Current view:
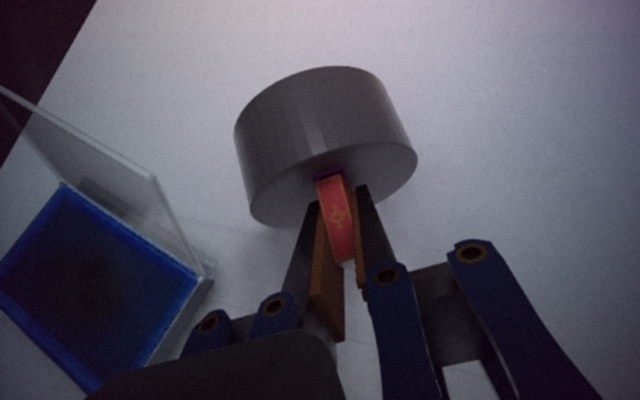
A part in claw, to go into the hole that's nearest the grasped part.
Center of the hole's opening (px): (335, 194)
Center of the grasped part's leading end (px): (341, 195)
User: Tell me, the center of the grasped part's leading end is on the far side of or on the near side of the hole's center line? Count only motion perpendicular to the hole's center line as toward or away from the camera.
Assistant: Near side
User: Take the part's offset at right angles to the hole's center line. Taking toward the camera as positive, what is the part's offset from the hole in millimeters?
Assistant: 3.9 mm
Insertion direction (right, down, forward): [-0.28, -0.88, 0.37]
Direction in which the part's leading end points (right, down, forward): [-0.22, -0.90, 0.38]
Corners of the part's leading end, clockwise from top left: (314, 182), (340, 173), (363, 206), (343, 212)
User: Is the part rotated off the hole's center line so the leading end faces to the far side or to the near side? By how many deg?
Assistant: 1° to the far side
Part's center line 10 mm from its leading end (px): (347, 217)
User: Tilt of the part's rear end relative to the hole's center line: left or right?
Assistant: Left
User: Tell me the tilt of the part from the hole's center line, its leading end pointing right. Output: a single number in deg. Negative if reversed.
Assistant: +4
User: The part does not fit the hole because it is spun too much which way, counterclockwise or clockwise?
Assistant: counterclockwise
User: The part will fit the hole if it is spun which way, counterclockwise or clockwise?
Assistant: clockwise
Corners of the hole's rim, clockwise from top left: (313, 179), (342, 168), (352, 205), (330, 213)
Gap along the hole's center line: 3.3 mm
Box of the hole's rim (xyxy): [313, 168, 352, 213]
